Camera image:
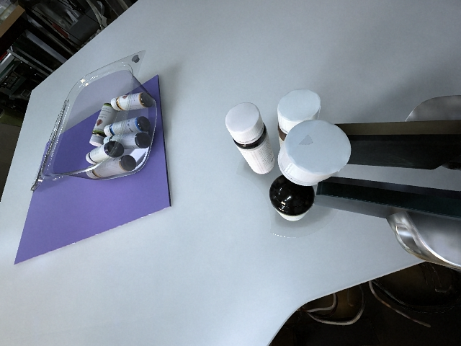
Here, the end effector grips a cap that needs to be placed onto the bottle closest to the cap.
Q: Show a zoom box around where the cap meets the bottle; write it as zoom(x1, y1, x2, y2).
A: zoom(240, 130, 370, 260)
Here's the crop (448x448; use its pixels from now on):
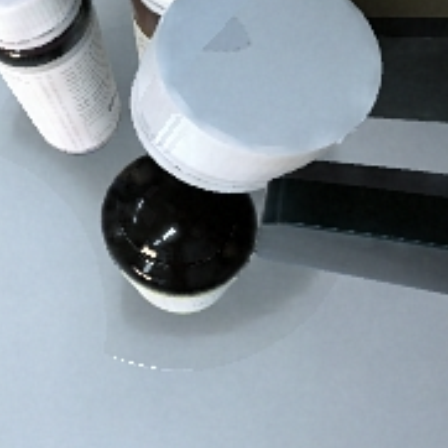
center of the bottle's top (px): [174, 206]
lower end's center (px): [221, 106]
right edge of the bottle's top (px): [237, 213]
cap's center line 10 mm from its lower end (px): [252, 70]
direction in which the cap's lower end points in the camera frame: [0.12, 0.30, 0.95]
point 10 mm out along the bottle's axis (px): [173, 189]
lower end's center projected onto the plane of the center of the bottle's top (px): [215, 145]
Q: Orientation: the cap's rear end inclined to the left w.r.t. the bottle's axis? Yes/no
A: no
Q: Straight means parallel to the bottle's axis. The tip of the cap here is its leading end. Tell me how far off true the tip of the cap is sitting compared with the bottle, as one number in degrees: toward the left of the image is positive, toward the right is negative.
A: 13°
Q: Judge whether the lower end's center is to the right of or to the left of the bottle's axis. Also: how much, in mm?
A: 5 mm right
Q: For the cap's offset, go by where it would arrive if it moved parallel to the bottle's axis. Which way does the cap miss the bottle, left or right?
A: right
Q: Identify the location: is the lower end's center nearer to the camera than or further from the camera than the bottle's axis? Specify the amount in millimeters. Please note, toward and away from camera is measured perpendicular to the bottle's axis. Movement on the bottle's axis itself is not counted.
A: 10 mm further
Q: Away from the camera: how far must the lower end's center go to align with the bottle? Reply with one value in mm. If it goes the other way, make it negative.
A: -10
